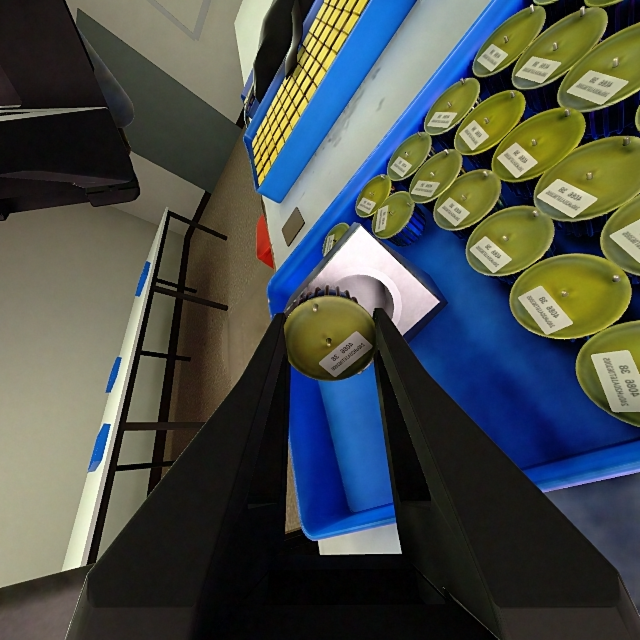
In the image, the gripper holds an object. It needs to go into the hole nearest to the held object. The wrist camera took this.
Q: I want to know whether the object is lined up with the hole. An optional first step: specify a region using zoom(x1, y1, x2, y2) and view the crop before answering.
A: zoom(190, 180, 440, 430)
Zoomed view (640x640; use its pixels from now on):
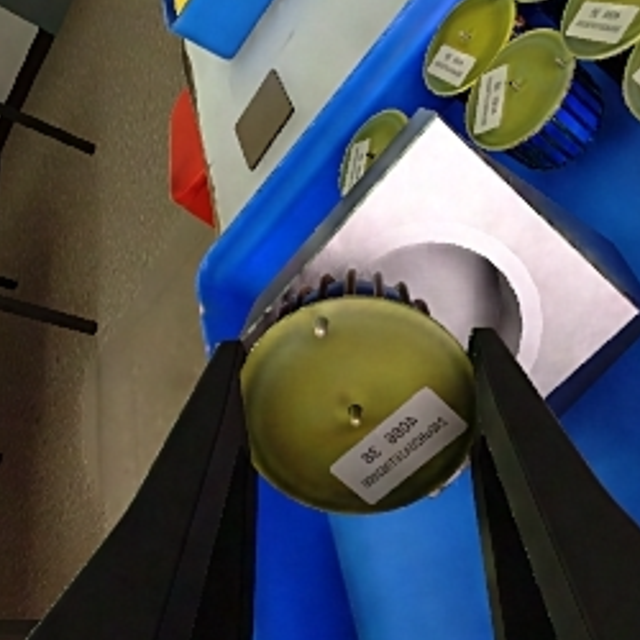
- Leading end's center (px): (354, 344)
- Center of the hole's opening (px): (427, 334)
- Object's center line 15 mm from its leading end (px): (355, 380)
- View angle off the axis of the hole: 21 degrees
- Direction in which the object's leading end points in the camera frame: [0.02, -0.41, 0.91]
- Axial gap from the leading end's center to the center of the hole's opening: 2.3 mm
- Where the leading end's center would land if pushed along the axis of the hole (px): (354, 340)
